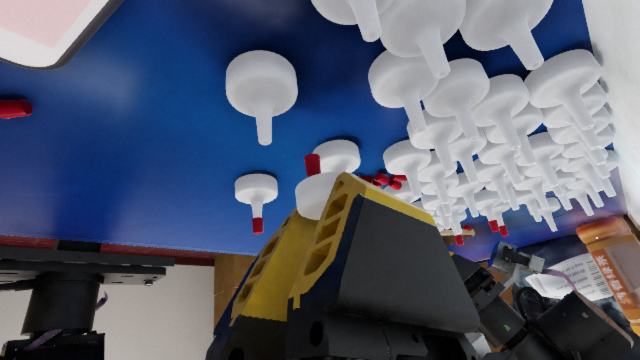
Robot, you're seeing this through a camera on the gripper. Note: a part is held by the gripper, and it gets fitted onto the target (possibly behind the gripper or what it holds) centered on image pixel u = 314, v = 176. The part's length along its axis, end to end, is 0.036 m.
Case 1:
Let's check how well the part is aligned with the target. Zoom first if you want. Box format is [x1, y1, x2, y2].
[270, 140, 370, 240]
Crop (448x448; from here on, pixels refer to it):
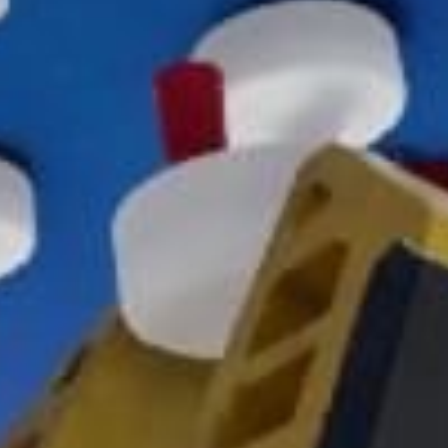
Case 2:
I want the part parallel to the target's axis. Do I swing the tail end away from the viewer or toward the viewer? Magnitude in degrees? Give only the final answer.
0°
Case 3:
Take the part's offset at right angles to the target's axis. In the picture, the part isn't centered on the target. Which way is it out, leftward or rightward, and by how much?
Rightward, 6.0 mm
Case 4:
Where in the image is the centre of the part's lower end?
(260, 211)
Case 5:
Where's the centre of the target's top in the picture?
(198, 161)
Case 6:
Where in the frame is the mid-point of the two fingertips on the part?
(272, 232)
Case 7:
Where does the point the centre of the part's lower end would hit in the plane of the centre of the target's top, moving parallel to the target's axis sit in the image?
(252, 153)
